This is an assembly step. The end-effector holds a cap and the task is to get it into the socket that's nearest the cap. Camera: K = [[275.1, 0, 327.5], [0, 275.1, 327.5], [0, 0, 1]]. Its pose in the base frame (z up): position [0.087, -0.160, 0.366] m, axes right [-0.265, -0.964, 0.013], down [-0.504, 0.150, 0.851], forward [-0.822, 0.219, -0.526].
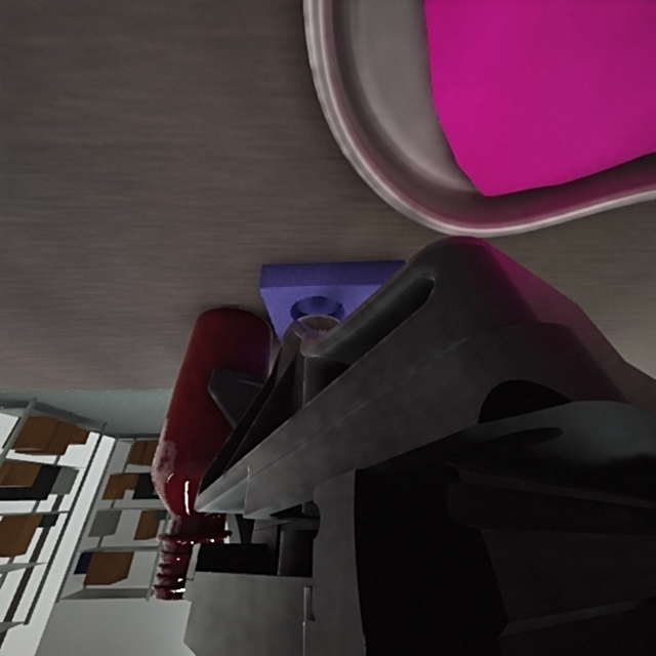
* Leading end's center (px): x=317, y=332
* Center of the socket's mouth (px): x=317, y=313
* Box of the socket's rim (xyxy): [290, 296, 345, 327]
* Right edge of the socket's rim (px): x=345, y=313
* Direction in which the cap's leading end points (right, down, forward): [-0.04, -0.77, 0.64]
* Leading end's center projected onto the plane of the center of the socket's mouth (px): x=317, y=312
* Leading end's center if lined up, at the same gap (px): x=317, y=333
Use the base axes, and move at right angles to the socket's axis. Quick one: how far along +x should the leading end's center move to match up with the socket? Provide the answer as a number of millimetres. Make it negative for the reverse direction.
-0.6
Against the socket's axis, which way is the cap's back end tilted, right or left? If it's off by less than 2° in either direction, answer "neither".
neither
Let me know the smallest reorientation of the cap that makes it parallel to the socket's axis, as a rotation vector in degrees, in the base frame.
[-3, -8, 0]
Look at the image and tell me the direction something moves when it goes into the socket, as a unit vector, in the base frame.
[0.00, 0.00, -1.00]
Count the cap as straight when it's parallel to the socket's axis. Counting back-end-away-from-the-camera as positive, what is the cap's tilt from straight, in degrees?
-8 degrees
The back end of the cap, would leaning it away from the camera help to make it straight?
Yes
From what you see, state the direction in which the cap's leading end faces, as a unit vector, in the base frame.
[-0.13, 0.06, -0.99]
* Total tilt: 8°
